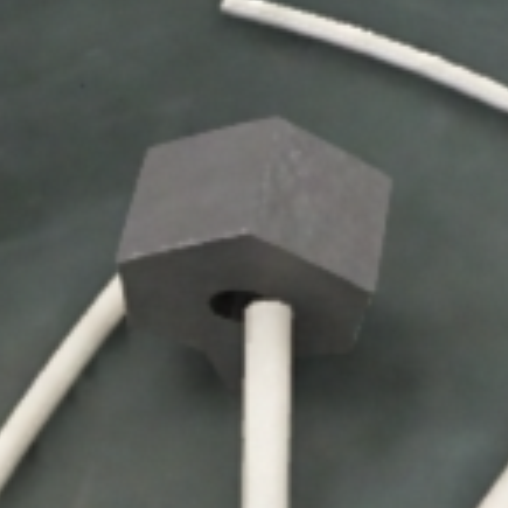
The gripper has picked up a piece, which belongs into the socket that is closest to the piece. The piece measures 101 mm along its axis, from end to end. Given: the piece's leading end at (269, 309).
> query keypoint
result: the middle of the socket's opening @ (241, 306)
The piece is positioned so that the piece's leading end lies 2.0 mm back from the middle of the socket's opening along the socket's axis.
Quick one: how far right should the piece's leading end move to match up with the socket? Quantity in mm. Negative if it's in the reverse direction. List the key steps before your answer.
Leading end at (269, 309), socket at (241, 306)
Gap along the axis ≈ 2.0 mm
Pushed straight in, it lands at (271, 297)
Its miss has a component of 27.5 px right
Scale that way ≈ 8.19 px/mm
Offset = 27.5 / 8.19 = 3.4 mm
Final answer: -3.4
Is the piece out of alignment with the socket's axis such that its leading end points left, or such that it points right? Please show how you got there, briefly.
Leading end at (269, 309)
20 mm back along its center line: (266, 452)
If it were straight, that would be at (244, 445)
The difference has a component of 23.2 px right
At about 8.59 px/mm, that's 23.2 / 8.59 = 2.7 mm
Its rear end leans asin(2.7 / 20) = 8° that way, so its leading end points left
Final answer: Left
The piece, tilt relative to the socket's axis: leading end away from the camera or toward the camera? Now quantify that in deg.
Toward, 7°
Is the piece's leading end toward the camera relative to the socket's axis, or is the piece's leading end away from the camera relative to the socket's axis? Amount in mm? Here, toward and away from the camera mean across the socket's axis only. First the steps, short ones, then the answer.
Leading end at (269, 309), socket at (241, 306)
Gap along the axis ≈ 2.0 mm
Pushed straight in, it lands at (271, 297)
Its miss has a component of 12.9 px toward the camera
Scale that way ≈ 3.86 px/mm
Offset = 12.9 / 3.86 = 3.3 mm
Final answer: Toward, 3.3 mm
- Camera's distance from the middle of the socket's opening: 11.4 cm
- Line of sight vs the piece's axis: 65°
